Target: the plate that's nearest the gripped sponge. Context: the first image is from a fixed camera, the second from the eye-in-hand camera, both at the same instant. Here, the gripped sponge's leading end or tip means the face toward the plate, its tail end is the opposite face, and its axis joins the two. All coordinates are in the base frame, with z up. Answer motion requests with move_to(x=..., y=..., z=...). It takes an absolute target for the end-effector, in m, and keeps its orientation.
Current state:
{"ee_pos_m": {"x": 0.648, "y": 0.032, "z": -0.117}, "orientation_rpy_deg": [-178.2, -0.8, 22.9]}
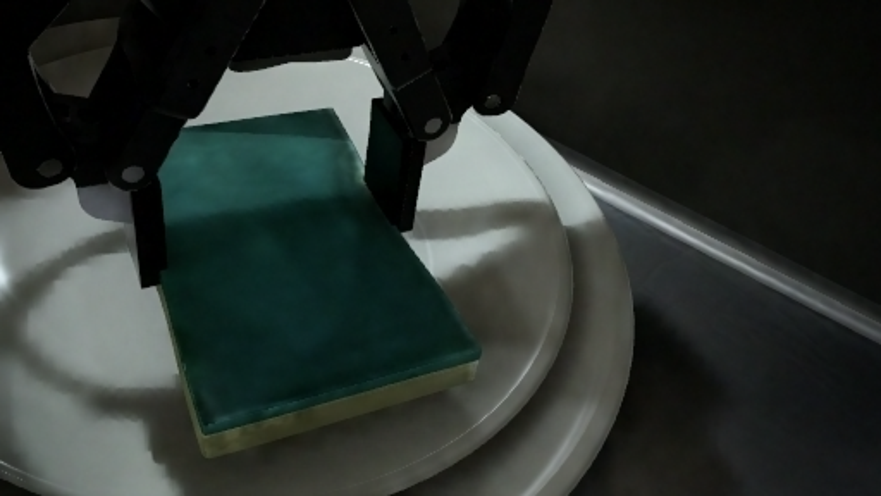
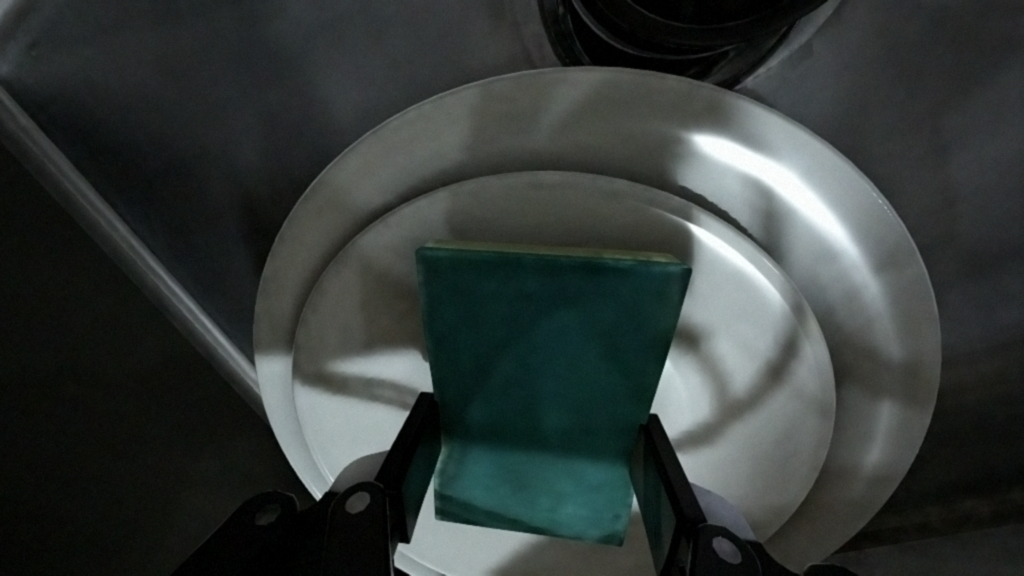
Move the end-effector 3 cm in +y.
move_to(x=0.648, y=0.062, z=-0.117)
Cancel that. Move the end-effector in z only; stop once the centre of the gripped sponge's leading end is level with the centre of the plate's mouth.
move_to(x=0.648, y=0.032, z=-0.121)
